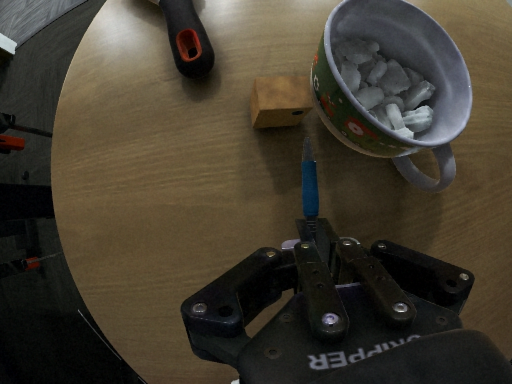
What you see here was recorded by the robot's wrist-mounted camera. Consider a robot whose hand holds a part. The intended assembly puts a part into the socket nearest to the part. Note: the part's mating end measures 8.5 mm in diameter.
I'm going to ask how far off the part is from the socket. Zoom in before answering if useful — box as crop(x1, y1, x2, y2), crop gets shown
crop(240, 70, 350, 180)
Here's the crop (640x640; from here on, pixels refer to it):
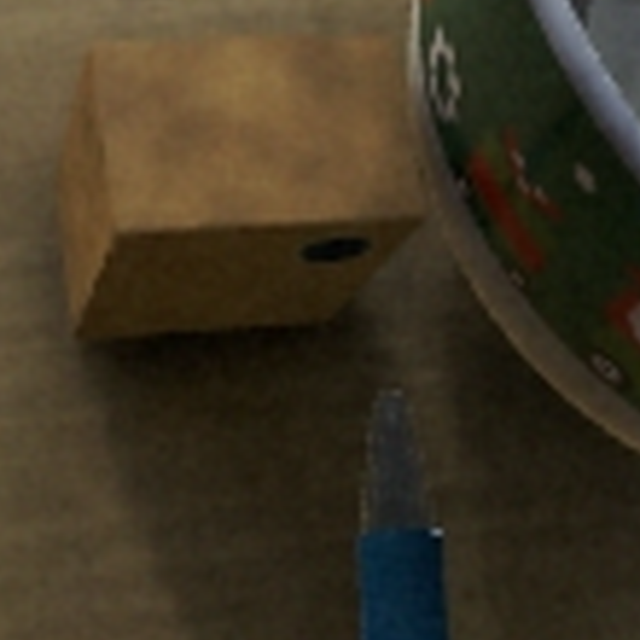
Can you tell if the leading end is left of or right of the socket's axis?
right
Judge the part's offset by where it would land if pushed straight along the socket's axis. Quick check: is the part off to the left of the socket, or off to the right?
It's off to the right.
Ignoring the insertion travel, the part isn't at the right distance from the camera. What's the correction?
Move it farther from the camera.
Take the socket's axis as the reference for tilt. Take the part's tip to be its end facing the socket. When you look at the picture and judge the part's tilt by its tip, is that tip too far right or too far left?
The tip is too far right.
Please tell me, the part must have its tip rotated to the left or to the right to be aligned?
To the left.
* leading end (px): (391, 394)
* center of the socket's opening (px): (335, 250)
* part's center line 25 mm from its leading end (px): (401, 602)
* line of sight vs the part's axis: 76°
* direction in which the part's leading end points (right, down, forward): [-0.02, -1.00, 0.03]
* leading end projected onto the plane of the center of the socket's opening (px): (362, 222)
